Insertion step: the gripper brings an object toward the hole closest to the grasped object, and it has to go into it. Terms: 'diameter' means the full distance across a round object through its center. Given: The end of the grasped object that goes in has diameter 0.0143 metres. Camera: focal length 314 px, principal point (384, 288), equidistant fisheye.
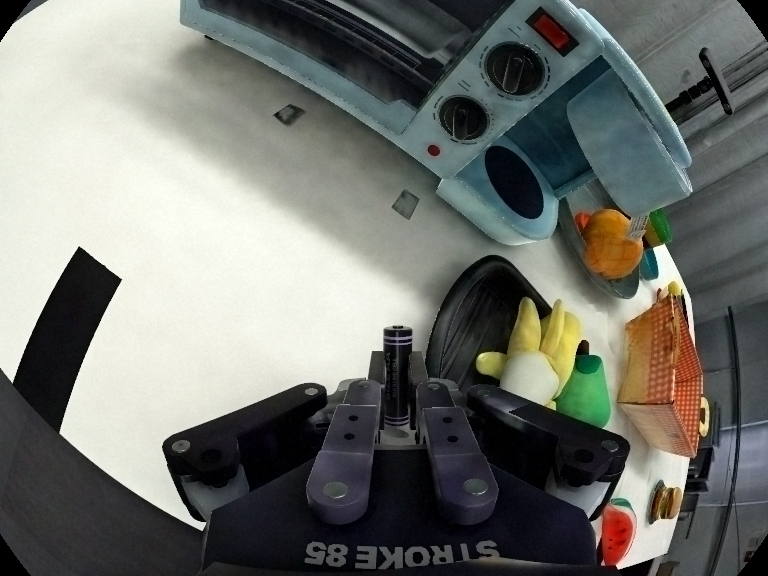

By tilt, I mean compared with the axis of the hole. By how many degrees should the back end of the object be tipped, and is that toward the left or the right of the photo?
11°, toward the right.
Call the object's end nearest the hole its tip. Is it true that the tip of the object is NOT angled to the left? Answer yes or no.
yes
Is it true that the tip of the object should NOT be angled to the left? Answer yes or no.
no
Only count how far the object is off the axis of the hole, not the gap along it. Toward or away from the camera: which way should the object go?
Toward the camera
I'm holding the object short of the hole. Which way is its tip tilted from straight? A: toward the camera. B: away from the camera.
B
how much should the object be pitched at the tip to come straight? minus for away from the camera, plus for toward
+11°
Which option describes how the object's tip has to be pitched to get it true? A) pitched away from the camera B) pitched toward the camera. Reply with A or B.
B
